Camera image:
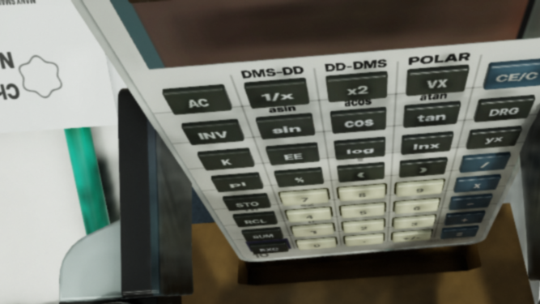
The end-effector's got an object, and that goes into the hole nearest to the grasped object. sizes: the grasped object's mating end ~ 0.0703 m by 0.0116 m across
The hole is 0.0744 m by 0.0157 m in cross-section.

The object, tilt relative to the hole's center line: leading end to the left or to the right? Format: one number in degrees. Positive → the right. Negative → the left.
1

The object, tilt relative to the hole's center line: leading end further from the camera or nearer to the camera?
Further

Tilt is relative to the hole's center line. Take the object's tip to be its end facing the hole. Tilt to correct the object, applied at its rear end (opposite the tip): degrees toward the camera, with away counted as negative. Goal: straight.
-11°

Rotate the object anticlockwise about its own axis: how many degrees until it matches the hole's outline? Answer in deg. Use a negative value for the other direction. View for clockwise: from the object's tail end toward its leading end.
0

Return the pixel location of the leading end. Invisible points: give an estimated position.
(361,236)

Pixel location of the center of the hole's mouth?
(358,255)

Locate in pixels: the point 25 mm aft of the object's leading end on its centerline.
(359,202)

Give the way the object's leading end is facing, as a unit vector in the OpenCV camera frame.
[0.03, 0.35, 0.94]

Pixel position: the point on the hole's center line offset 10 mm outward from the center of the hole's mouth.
(358,239)

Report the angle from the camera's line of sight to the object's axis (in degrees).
20

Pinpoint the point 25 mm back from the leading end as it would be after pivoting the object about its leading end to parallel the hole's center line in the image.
(361,186)

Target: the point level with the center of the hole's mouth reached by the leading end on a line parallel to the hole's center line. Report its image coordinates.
(361,256)

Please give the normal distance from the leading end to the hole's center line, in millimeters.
1
